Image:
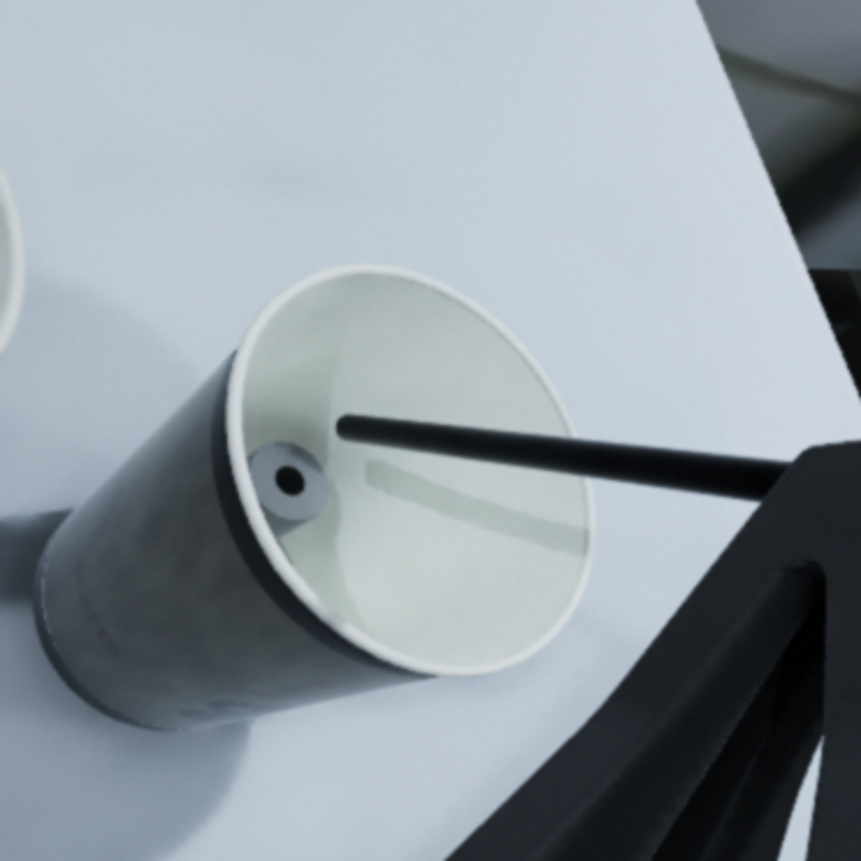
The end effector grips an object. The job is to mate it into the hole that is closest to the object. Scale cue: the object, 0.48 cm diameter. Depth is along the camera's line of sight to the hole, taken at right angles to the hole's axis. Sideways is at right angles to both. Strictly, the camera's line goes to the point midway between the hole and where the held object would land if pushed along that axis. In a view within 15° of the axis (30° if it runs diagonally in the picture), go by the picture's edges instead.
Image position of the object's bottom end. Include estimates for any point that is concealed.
(349, 427)

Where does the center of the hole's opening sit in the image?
(290, 480)

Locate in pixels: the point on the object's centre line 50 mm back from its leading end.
(504, 447)

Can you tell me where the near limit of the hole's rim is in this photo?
(278, 488)

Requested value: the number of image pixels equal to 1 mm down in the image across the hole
5.4

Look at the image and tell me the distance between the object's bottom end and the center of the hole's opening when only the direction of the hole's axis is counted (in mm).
28.9 mm

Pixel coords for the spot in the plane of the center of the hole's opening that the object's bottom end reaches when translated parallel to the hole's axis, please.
(263, 486)

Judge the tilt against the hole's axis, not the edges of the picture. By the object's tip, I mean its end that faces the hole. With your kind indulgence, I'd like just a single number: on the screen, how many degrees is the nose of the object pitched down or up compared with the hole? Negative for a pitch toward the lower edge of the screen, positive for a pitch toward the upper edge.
+17°

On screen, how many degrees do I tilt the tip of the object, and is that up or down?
17°, down

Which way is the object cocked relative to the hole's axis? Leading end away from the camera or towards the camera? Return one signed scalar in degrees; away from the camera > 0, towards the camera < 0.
22

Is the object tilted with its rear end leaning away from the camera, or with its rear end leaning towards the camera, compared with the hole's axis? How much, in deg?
Towards, 22°

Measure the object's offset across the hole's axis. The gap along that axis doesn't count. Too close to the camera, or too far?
Too close.

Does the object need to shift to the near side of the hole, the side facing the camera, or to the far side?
far
